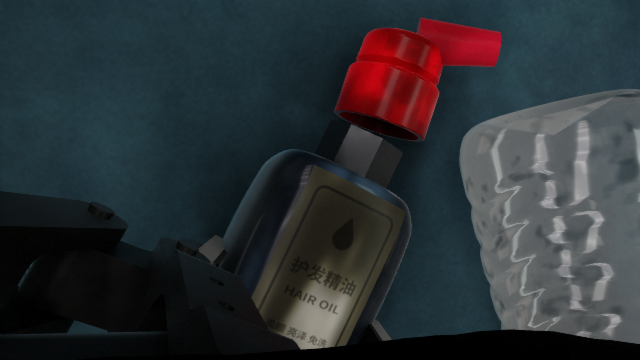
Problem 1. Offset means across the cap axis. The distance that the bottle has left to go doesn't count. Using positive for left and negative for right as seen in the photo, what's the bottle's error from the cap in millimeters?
+2 mm
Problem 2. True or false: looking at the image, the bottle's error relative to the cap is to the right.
False
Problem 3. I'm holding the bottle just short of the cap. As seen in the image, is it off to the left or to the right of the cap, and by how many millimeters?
To the left, 2 mm
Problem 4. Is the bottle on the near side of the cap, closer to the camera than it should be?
Yes
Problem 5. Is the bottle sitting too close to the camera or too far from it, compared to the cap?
Too close
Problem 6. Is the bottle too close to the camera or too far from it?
Too close
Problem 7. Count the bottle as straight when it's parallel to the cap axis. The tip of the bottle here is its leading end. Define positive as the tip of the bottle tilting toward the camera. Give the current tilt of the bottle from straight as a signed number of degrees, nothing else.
-3
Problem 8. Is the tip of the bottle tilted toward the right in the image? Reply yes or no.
yes
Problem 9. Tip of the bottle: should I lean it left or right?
Left.
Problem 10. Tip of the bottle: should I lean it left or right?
Left.
